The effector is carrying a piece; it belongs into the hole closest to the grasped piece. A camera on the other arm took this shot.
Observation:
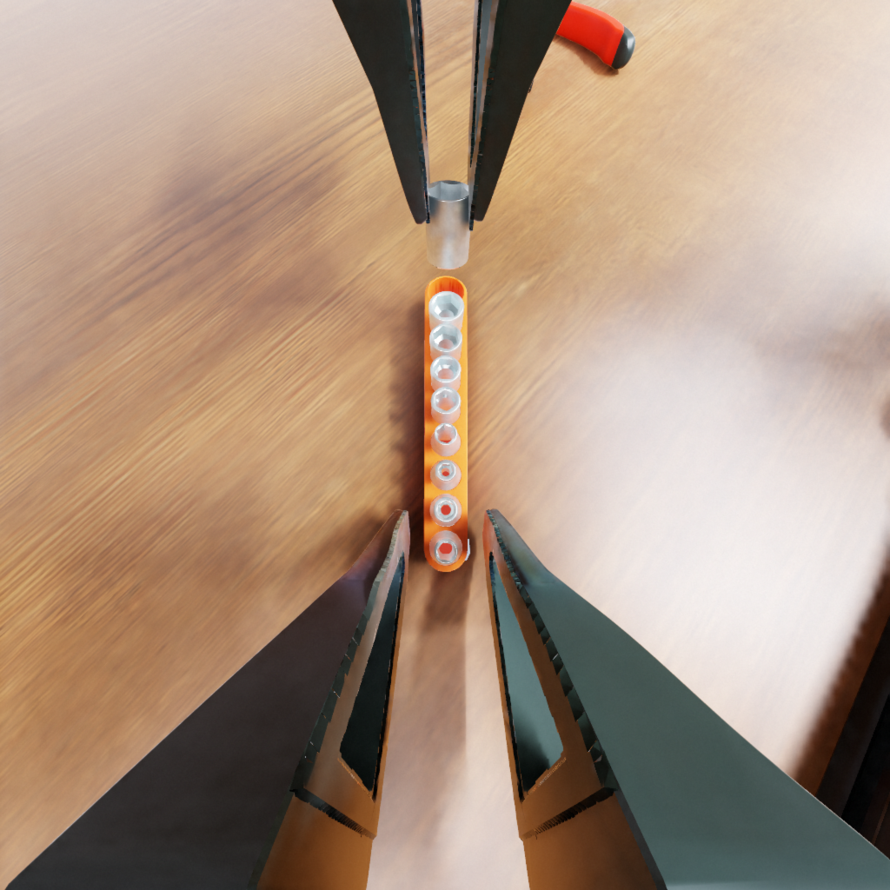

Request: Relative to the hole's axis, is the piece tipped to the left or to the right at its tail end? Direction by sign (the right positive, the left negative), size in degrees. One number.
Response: 1
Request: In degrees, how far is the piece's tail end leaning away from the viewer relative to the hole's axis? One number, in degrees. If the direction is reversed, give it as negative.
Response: 14
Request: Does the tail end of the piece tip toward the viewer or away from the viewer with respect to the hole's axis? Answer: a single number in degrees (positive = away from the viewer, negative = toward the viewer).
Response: 14
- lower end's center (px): (447, 258)
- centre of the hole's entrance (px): (445, 291)
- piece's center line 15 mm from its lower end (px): (448, 210)
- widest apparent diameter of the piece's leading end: 41 px
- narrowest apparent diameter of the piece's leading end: 23 px
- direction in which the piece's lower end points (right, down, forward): [-0.02, 0.48, 0.88]
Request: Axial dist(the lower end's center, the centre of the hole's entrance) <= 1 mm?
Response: no
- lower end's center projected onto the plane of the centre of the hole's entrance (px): (446, 292)
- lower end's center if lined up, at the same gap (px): (446, 258)
